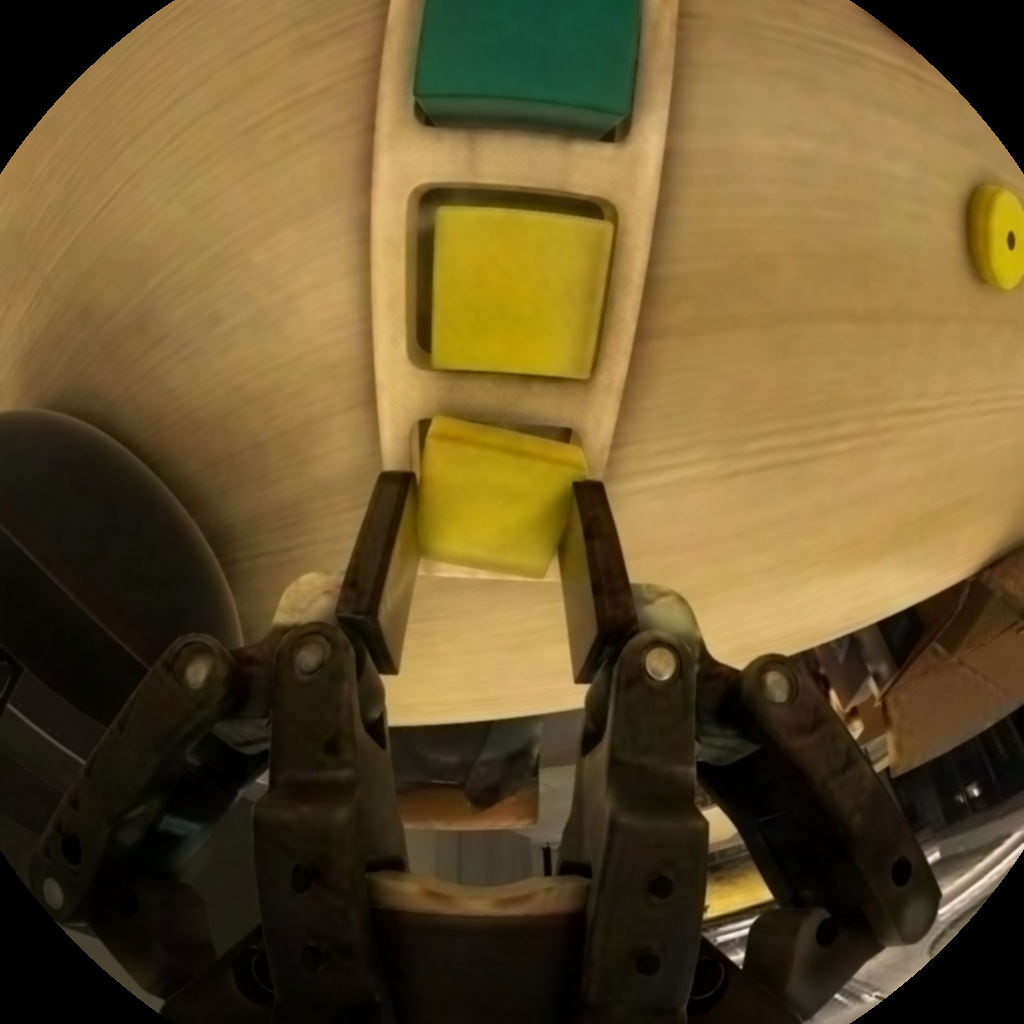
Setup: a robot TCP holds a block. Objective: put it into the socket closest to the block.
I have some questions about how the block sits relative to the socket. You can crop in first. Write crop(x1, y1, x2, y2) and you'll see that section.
crop(340, 270, 680, 610)
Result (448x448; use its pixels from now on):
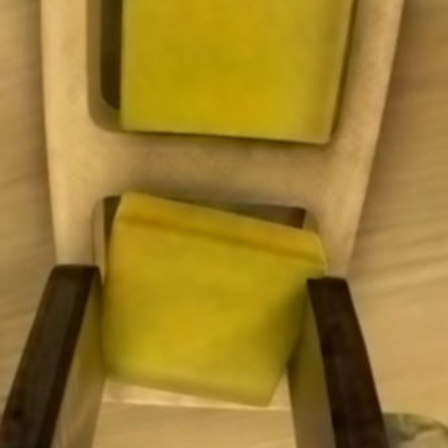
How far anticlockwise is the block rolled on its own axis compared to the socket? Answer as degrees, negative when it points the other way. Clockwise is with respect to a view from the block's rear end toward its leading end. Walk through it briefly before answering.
Across its leading end, its midline runs from [110, 271] to [290, 307]
Matched to the socket, that would run from [109, 283] to [293, 295]
So it's rolled about 9° clockwise
So: -9
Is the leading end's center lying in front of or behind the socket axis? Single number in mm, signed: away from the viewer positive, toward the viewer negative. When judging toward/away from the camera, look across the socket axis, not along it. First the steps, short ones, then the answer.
Leading end at [201, 289], socket at [199, 295]
Gap along the axis ≈ 5.0 mm
Pushed straight in, it lands at [202, 273]
Its miss has a component of 21.5 px toward the viewer
Scale that way ≈ 4.44 px/mm
Offset = 21.5 / 4.44 = 4.8 mm
So: -4.8
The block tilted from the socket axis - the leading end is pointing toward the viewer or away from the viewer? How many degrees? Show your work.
If it were straight, the block would be seen about 35° from end-on
It's seen about 34° from end-on
Its rear end leans 35 - 34 = 1° toward the viewer, so its leading end points away from the viewer
So: away, 1°
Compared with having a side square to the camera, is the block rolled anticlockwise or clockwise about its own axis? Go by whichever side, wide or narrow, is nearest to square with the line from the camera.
clockwise
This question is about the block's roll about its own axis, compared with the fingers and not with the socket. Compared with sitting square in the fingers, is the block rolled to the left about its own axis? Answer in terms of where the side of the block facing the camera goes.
no
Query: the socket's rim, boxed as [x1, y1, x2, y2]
[89, 195, 321, 375]
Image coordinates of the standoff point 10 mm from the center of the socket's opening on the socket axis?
[198, 328]
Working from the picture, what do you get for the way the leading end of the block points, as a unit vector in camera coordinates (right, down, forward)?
[-0.01, -0.60, 0.80]
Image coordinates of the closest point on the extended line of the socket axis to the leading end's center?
[199, 311]
